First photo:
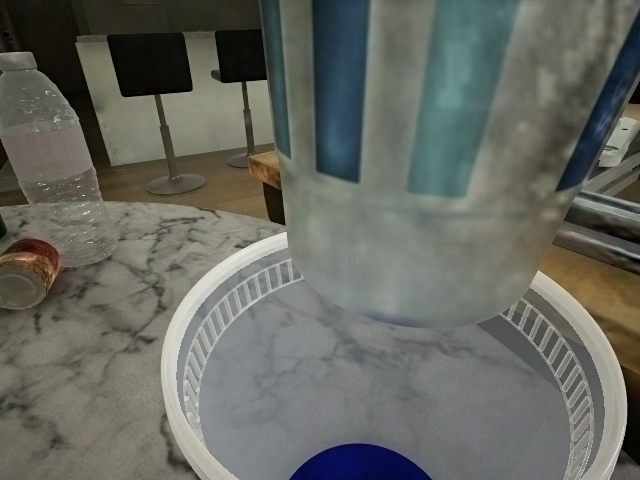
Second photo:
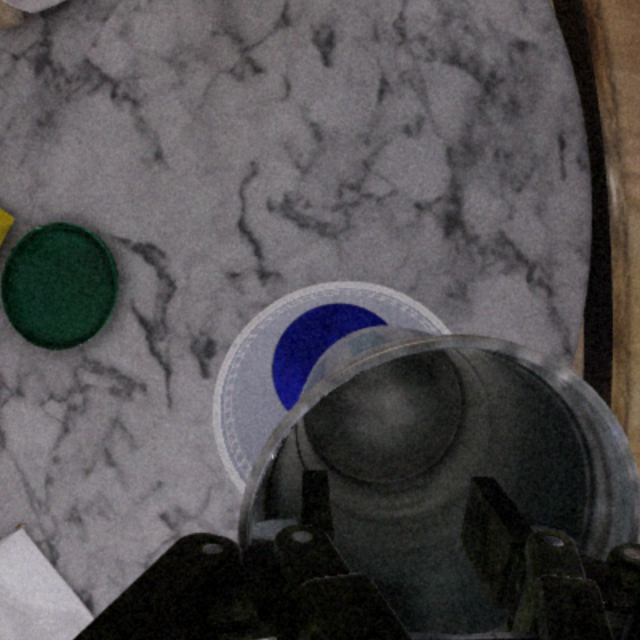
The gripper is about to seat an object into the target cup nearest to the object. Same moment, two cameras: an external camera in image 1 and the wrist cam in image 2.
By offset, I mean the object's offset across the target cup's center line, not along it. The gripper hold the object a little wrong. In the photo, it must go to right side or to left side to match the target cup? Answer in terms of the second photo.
Left side

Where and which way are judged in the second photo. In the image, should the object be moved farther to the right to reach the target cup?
No

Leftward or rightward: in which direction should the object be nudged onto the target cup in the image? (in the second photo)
Leftward

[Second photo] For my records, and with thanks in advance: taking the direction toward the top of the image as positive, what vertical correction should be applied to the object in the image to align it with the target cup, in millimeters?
-7.5 mm

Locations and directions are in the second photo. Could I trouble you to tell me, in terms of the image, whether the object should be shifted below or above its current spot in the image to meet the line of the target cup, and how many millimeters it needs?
Below, 7.5 mm

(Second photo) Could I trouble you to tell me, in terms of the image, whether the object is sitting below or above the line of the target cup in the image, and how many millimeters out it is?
Above, 7.5 mm

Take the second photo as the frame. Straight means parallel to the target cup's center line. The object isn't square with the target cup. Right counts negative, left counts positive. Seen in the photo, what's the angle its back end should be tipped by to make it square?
2°

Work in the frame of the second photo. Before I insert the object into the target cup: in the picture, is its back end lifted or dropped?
Dropped

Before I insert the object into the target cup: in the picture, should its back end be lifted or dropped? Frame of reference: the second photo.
Lifted

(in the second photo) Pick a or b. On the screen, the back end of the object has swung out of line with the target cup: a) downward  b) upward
a
